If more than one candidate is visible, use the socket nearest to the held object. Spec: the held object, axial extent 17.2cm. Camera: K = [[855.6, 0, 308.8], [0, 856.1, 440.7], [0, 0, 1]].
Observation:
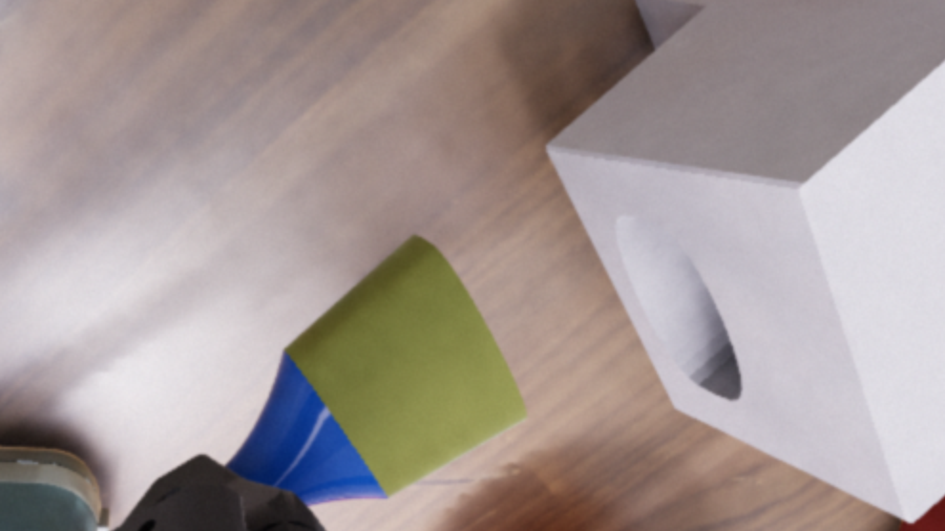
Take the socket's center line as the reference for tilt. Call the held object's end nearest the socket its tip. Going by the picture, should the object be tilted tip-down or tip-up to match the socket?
tip-up
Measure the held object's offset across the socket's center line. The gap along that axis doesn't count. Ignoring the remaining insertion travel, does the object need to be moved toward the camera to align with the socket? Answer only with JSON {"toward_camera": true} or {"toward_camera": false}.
{"toward_camera": true}
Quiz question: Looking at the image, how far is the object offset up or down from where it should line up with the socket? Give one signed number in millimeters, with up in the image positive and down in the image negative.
+27.9 mm
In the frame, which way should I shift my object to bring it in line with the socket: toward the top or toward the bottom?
bottom
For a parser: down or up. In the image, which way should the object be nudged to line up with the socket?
down
